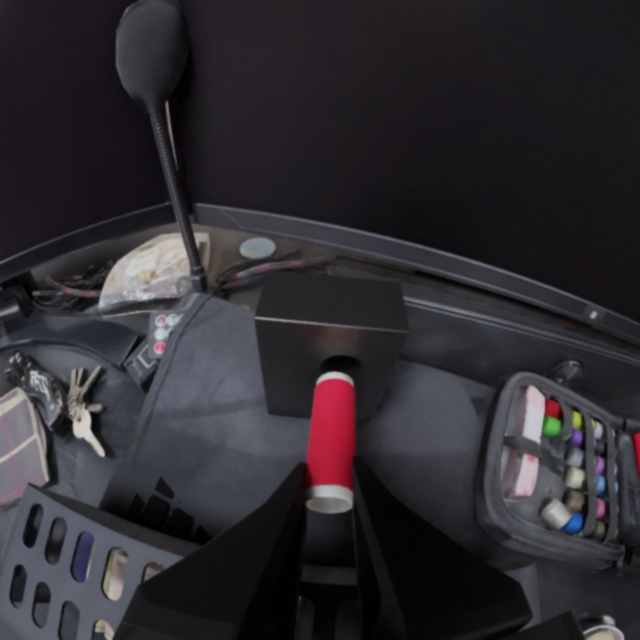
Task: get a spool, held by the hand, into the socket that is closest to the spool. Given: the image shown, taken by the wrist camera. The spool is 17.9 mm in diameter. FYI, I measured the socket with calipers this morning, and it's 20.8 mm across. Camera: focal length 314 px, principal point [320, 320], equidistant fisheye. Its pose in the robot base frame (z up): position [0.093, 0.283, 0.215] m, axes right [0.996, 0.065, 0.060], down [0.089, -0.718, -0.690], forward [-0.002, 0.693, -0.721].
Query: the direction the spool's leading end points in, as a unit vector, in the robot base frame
[0.02, 0.98, -0.20]
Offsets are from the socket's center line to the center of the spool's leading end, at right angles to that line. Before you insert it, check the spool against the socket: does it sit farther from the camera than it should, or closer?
Closer
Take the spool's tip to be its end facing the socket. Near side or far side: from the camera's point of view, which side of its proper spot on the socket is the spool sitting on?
Near side
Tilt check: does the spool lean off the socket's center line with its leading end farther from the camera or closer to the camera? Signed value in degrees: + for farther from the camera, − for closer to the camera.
11
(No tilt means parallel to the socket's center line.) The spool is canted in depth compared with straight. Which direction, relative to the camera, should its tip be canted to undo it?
Toward the camera
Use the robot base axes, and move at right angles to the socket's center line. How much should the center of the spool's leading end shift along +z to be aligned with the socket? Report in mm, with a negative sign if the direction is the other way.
-1.5
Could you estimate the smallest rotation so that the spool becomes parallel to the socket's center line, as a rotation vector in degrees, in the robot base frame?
[11, 0, 1]
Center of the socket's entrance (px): [341, 368]
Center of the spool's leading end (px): [335, 384]
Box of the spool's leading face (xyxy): [316, 370, 354, 396]
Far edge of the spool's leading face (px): [334, 396]
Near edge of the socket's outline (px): [342, 355]
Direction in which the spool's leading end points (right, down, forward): [0.07, -0.57, 0.82]
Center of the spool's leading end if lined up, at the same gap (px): [341, 386]
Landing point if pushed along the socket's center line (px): [335, 366]
